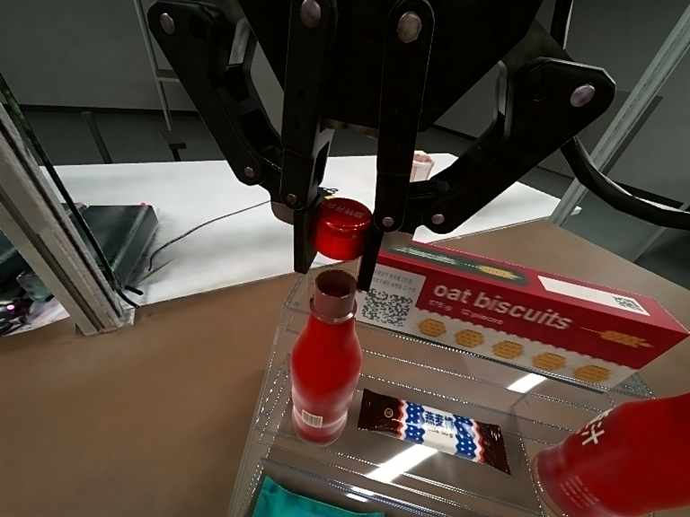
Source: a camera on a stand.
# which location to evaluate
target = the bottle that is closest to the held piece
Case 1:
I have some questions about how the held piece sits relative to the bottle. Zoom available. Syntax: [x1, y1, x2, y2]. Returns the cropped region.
[260, 170, 410, 320]
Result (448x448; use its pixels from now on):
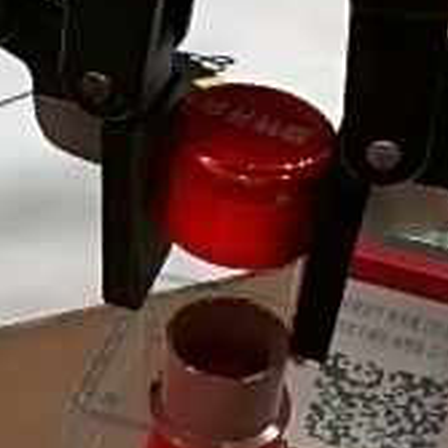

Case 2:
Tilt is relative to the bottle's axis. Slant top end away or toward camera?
away

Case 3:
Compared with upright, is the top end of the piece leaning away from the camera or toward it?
toward

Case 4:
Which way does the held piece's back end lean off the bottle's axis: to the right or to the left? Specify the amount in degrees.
right, 2°

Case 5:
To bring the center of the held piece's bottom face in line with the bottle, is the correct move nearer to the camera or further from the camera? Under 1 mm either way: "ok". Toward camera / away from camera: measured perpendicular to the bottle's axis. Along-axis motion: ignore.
nearer

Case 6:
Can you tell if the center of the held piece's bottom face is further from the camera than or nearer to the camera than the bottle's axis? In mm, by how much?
further, 3.1 mm
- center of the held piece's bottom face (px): [240, 216]
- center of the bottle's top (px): [228, 335]
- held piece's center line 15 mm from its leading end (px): [251, 143]

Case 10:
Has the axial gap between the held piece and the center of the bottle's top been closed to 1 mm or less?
no
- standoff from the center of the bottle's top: 24.7 mm
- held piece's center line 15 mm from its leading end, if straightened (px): [249, 139]
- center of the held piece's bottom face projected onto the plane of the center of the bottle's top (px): [227, 323]
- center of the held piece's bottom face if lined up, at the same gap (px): [241, 227]
